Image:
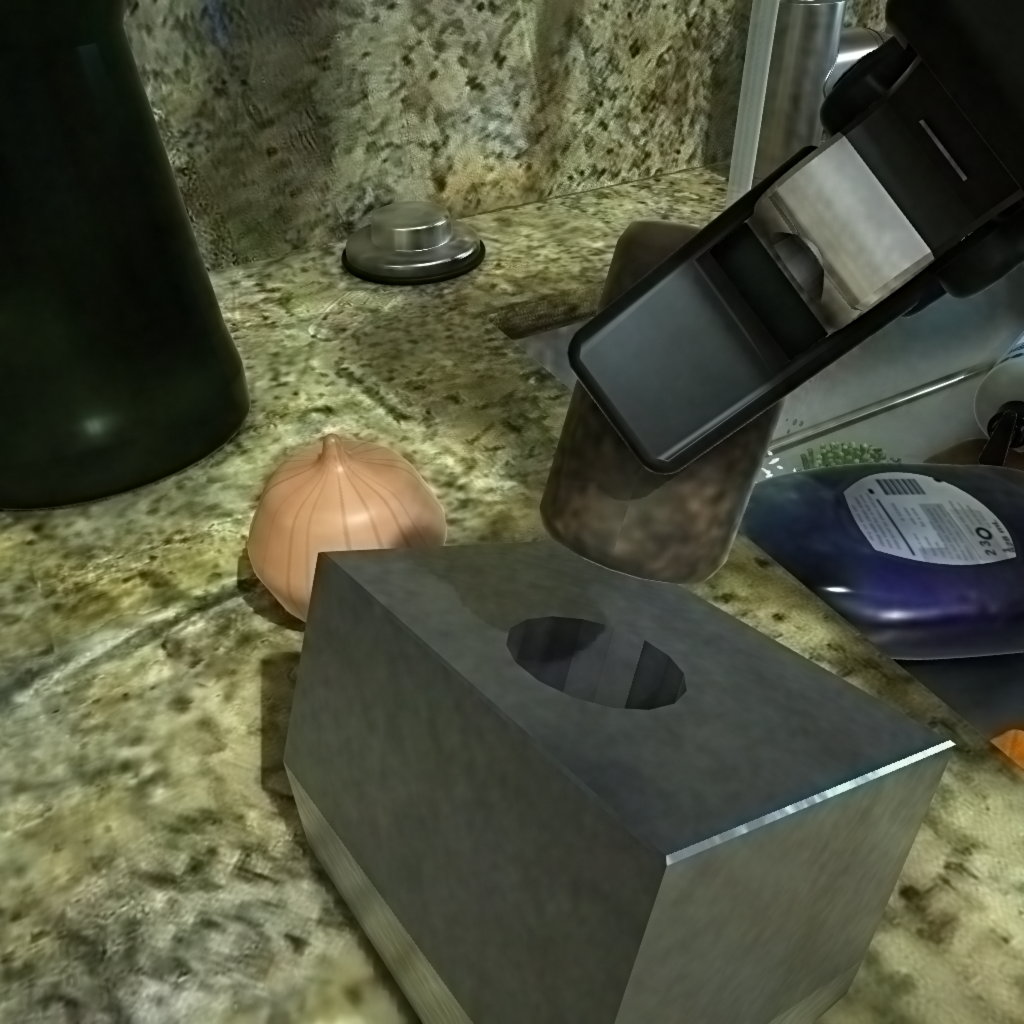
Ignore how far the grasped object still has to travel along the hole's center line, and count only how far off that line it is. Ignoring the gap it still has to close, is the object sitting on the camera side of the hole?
Yes
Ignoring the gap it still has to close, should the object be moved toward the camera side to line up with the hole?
No
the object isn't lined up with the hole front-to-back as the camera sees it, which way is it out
forward, toward the camera
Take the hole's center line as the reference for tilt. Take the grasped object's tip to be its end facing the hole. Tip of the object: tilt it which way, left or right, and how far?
2° to the right
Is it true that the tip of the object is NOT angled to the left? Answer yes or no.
no
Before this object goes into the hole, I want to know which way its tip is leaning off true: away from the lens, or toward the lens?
Toward the lens
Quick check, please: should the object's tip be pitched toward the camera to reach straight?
No
